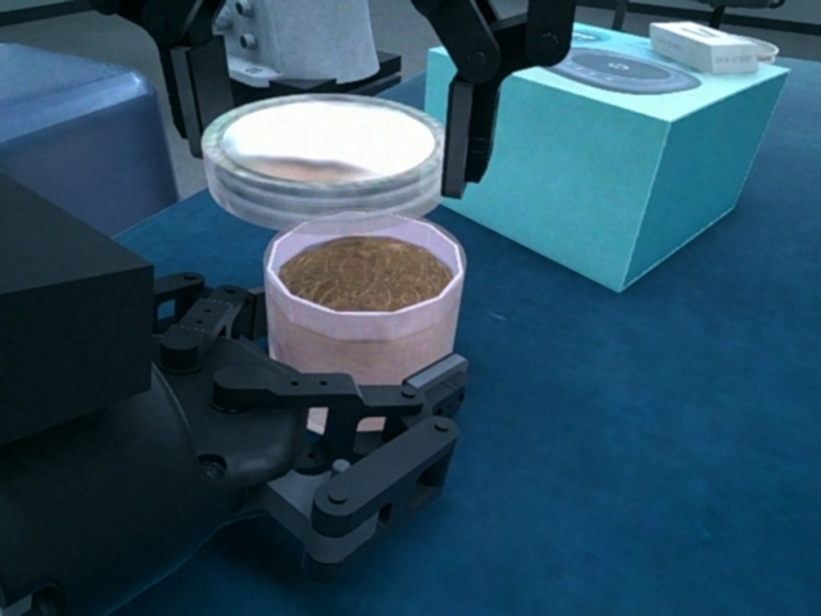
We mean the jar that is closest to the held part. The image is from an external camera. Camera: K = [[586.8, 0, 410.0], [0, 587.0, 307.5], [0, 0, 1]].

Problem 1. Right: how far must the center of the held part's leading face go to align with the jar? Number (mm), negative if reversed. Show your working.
Bottom at (331, 174), jar at (369, 257)
Gap along the axis ≈ 34.2 mm
Pushed straight on, it lands at (334, 257)
Its miss has a component of 34.4 px left
Scale that way ≈ 2.59 px/mm
Offset = 34.4 / 2.59 = 13.3 mm
=> 13.3

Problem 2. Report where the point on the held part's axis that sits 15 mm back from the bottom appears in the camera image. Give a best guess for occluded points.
(330, 133)

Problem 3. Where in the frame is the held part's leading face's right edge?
(448, 175)

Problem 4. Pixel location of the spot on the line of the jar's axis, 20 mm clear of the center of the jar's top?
(369, 210)

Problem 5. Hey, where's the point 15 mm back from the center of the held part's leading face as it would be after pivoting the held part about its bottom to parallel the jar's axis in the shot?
(330, 132)
